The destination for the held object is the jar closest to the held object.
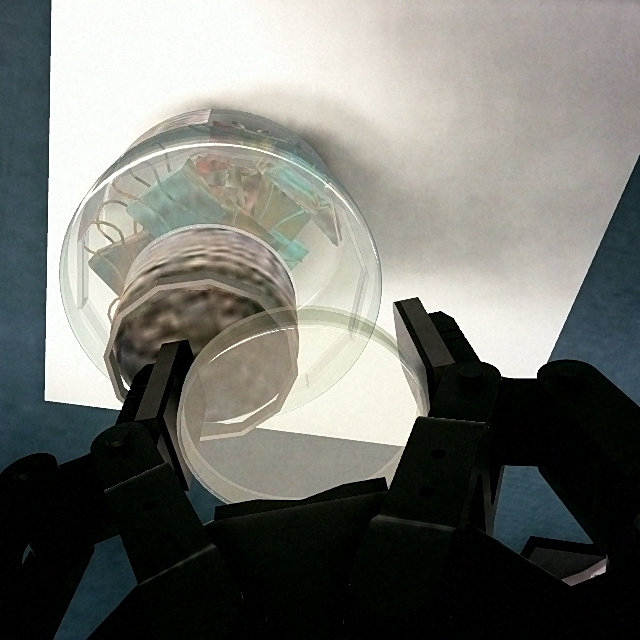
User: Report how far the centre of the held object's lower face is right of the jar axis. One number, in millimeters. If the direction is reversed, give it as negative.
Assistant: 25.8

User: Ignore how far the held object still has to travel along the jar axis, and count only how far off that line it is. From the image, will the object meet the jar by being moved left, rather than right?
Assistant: Yes

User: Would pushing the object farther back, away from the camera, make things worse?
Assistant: No

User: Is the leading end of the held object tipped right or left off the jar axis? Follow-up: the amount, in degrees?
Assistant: 0°

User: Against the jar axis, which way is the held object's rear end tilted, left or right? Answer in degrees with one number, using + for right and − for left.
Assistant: 0
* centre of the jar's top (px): [202, 365]
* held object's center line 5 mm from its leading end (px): [303, 424]
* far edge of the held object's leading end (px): [294, 500]
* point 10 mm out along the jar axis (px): [199, 386]
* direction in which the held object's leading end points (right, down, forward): [-0.07, -0.49, 0.87]
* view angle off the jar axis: 33°
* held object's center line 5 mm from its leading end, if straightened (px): [303, 424]
